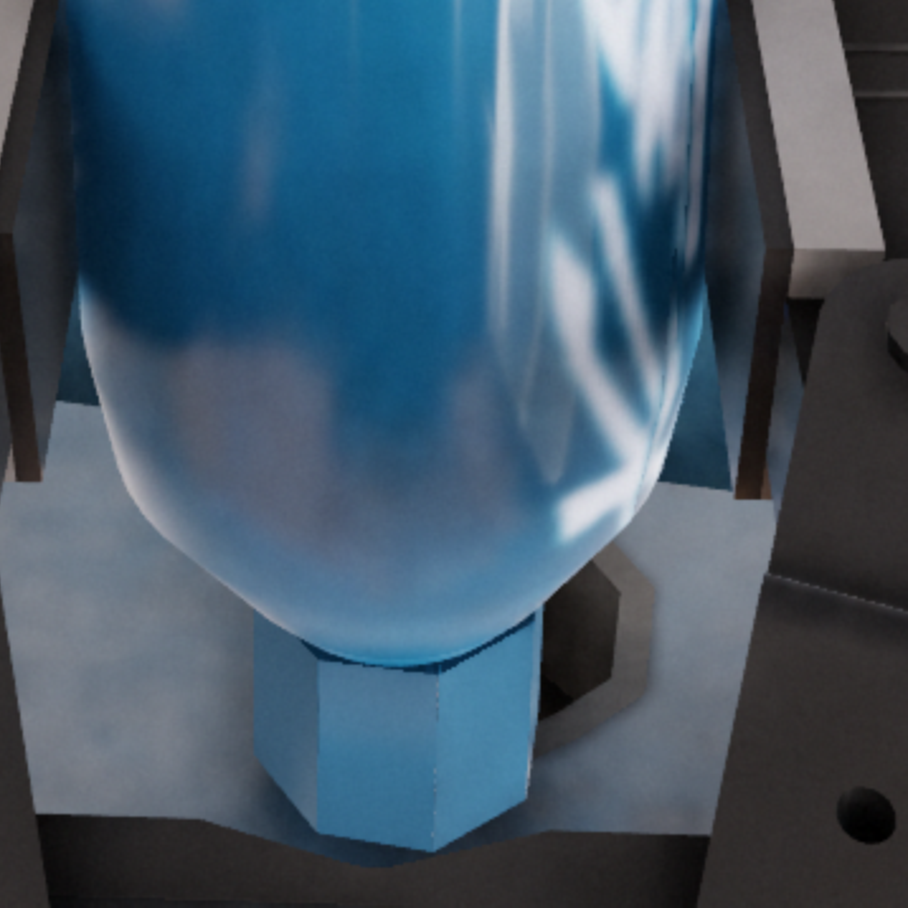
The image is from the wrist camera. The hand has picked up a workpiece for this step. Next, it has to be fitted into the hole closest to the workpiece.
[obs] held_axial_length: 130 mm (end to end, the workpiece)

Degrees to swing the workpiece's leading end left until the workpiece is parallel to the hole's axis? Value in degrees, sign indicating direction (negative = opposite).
0

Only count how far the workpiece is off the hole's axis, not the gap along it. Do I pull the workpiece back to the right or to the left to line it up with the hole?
right

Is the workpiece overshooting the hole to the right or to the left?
left

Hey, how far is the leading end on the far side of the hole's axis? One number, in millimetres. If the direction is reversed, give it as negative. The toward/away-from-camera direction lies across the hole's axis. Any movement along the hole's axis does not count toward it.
-15.5

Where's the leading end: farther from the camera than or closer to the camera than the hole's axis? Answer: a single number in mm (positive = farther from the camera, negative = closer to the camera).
-15.5

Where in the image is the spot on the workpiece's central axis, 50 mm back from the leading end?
(398, 158)

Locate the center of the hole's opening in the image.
(480, 614)

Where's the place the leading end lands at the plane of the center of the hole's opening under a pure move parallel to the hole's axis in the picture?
(397, 769)

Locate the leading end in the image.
(397, 735)

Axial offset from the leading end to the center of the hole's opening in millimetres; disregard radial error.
3.4 mm

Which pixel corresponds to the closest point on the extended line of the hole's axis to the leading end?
(481, 581)

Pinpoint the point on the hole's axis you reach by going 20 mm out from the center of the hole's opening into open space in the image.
(485, 418)

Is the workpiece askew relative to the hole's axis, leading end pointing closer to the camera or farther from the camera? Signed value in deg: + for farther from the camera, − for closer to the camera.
-3

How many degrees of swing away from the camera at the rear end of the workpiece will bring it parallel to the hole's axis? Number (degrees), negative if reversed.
-3
